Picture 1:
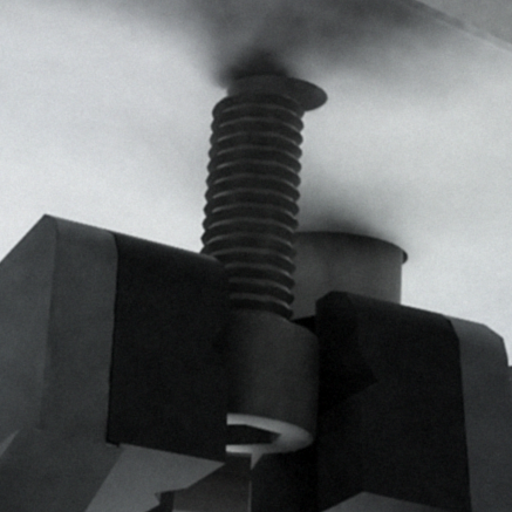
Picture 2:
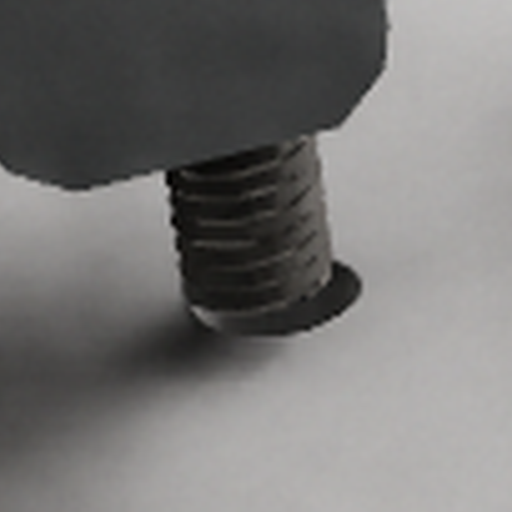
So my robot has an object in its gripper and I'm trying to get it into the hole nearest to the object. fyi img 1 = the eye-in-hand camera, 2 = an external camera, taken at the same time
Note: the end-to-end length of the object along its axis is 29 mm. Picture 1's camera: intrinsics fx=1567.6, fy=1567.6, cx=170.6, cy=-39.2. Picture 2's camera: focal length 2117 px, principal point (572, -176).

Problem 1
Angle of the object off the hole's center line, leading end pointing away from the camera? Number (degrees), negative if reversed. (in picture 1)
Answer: 4
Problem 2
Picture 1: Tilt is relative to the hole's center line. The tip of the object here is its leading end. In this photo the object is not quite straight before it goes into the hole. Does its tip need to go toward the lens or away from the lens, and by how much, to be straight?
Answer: Toward the lens, 4°
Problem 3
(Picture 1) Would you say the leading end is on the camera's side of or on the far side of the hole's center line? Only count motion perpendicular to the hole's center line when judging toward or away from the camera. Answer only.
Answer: camera's side
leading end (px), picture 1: (258, 108)
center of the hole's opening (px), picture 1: (276, 95)
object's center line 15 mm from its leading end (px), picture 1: (246, 271)
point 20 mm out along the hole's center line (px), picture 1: (261, 317)
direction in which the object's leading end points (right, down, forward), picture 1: [0.09, -0.86, 0.50]
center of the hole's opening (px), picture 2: (277, 292)
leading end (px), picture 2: (259, 280)
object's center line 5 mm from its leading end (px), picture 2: (246, 196)
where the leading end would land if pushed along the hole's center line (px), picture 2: (261, 312)
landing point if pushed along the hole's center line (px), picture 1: (259, 87)
